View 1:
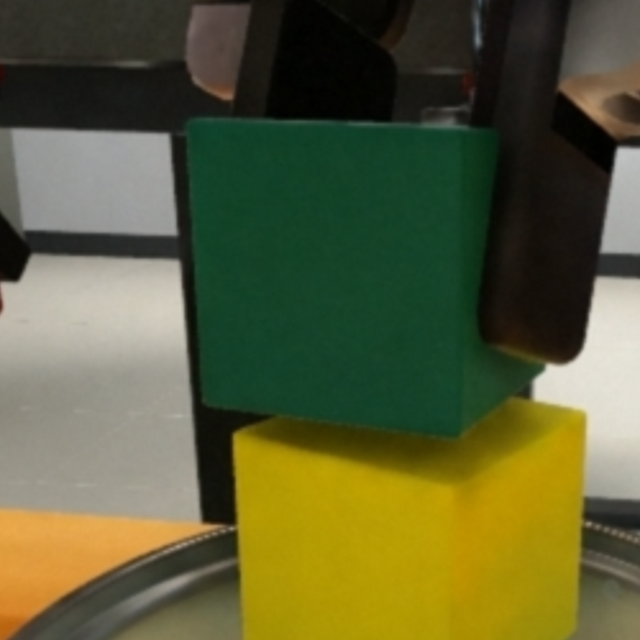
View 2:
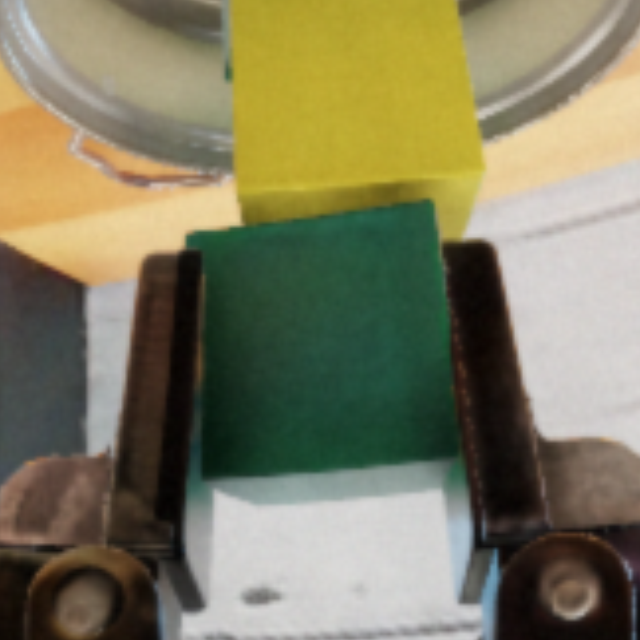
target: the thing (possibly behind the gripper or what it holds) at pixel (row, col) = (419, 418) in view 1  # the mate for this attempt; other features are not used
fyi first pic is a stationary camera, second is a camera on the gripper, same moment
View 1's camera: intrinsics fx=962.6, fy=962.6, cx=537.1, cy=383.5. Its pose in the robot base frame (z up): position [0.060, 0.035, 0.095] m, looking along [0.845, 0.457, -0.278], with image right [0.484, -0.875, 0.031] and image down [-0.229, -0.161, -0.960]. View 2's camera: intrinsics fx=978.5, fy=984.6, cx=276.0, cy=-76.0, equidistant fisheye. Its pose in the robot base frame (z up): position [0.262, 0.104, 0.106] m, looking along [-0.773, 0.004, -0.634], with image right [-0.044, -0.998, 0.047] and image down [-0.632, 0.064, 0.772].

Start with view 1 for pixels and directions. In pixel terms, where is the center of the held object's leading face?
[388, 388]

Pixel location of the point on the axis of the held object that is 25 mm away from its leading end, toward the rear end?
[386, 163]

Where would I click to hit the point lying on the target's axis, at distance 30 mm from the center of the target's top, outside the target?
[417, 147]

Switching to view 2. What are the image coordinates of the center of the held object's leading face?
[329, 257]

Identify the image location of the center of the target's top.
[358, 231]

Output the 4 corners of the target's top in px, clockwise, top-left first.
[233, 192], [489, 172], [459, 259], [250, 275]

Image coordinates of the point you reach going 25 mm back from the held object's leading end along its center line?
[343, 453]

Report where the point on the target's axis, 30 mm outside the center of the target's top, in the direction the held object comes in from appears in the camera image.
[379, 465]

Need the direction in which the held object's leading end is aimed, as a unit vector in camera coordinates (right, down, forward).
[-0.04, -0.76, 0.64]

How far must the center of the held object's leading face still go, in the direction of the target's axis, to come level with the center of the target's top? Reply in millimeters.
3.1 mm

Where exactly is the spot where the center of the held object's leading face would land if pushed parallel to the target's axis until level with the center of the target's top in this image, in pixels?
[328, 234]

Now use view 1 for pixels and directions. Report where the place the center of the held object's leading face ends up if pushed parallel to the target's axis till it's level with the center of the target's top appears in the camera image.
[388, 414]

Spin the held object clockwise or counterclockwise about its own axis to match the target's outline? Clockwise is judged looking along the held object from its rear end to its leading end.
clockwise

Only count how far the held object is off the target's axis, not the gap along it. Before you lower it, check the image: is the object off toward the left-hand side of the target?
Yes

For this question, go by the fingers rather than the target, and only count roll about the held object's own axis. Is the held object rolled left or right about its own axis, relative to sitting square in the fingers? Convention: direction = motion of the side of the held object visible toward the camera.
right

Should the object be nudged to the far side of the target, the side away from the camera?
No

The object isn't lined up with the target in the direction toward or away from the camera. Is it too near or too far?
Too far

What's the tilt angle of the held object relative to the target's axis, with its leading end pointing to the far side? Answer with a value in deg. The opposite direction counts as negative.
-1
